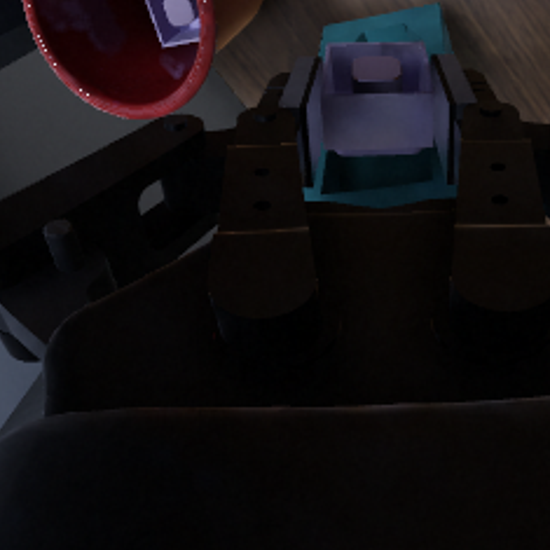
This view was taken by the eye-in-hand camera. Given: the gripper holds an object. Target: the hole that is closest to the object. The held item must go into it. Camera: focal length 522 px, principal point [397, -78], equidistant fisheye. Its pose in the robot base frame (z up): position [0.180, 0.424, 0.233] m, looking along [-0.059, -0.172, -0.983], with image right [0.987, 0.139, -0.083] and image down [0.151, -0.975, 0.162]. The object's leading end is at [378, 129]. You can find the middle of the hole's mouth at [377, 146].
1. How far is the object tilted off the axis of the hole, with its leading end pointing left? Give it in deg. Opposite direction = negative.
+17
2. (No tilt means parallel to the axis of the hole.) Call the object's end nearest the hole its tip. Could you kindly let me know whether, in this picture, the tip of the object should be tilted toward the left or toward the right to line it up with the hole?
The tip should be tilted toward the right.
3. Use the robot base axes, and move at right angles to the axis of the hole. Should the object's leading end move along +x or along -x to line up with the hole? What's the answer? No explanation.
-x
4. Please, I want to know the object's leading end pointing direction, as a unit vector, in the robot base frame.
[0.14, -0.99, -0.09]
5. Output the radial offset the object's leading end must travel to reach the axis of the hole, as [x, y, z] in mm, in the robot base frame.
[-2.2, -1.0, 0.5]
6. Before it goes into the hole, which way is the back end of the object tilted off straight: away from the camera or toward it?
The back end is tilted 6° away from the camera.
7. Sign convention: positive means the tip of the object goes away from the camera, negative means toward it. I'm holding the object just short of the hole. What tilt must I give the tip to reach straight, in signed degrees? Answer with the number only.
6
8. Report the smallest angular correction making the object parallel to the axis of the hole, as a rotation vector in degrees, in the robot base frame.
[11, 0, 13]
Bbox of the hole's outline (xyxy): [320, 99, 432, 194]
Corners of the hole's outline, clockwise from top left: [331, 115], [428, 99], [432, 180], [320, 194]
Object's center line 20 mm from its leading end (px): [376, 77]
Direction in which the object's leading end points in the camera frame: [0.01, 0.97, 0.25]
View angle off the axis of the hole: 43 deg
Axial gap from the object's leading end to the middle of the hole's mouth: 0.007 m
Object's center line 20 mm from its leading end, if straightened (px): [359, 86]
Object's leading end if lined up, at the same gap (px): [370, 132]
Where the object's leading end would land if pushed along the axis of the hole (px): [384, 143]
